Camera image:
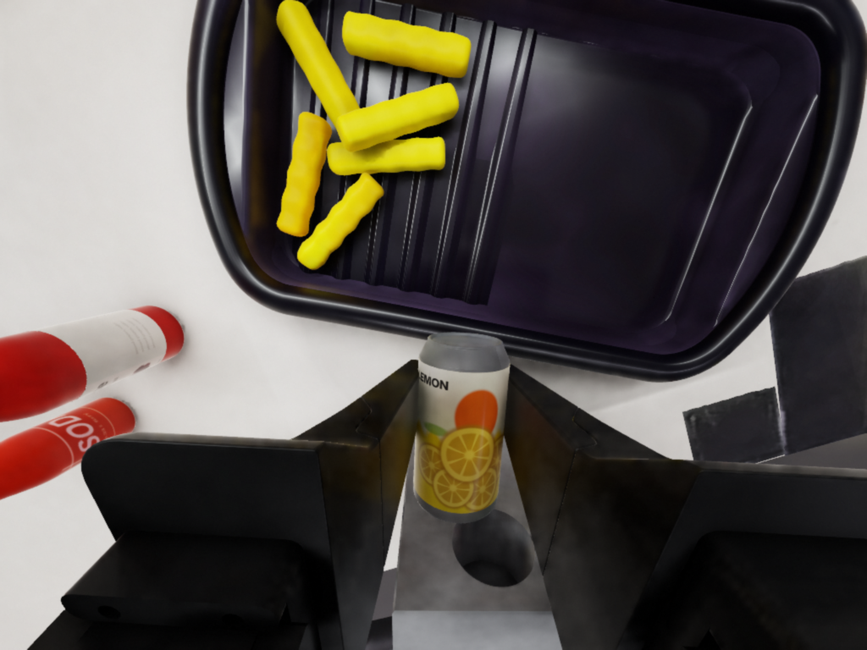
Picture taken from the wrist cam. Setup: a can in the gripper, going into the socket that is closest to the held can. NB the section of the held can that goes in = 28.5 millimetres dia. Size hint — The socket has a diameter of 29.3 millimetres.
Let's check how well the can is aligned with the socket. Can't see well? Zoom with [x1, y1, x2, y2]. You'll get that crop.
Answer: [320, 210, 760, 650]
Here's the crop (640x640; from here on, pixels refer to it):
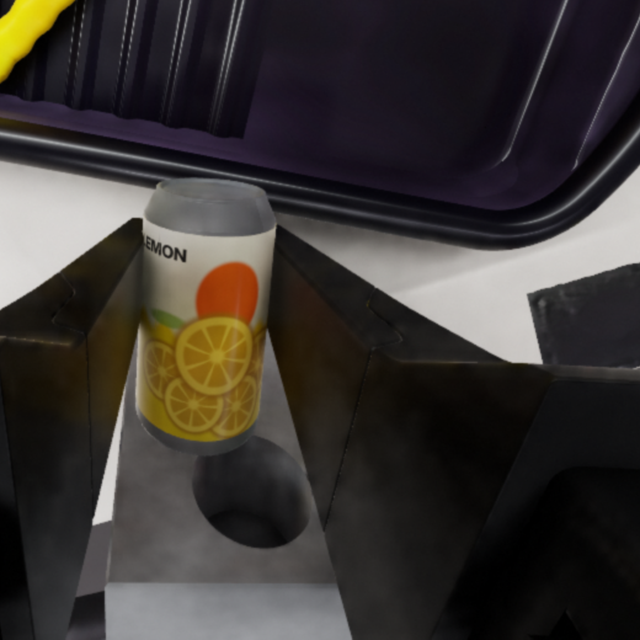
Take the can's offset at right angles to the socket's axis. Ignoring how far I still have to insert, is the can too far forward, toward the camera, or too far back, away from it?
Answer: It's too far forward.
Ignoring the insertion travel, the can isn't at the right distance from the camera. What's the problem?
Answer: It's too close to the camera.
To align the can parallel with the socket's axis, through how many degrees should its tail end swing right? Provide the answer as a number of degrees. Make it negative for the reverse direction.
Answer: 0
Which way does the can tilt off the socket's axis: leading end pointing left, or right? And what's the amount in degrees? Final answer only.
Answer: 0 degrees
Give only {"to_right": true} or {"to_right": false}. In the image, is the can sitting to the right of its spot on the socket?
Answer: {"to_right": false}
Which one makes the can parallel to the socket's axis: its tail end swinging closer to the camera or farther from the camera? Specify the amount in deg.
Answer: 7 degrees closer
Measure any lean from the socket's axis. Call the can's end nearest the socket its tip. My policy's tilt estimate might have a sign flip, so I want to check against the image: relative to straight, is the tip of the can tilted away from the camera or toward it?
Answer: The tip is tilted toward the camera.
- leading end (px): (196, 410)
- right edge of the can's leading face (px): (257, 420)
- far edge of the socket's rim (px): (250, 434)
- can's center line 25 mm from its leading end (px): (202, 309)
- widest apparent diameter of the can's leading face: 123 px
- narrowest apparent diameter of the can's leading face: 84 px
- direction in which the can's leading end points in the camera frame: [-0.05, 0.99, 0.15]
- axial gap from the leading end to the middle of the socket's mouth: 22.3 mm
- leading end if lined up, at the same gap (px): (257, 409)
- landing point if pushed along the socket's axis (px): (192, 484)
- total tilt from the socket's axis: 7 degrees
